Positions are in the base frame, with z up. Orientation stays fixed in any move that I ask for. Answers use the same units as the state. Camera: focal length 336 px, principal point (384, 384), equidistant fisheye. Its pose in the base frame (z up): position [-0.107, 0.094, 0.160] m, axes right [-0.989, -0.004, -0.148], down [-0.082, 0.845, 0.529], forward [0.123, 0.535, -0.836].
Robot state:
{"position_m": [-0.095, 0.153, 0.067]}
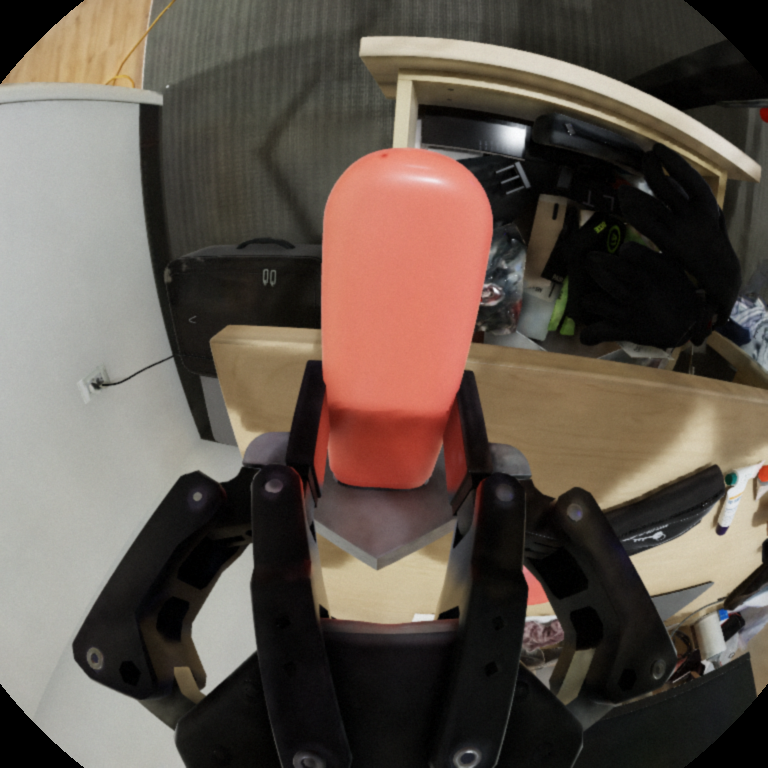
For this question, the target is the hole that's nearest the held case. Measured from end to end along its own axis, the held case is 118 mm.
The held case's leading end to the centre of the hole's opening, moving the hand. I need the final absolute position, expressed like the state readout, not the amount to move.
[-0.094, 0.160, 0.061]
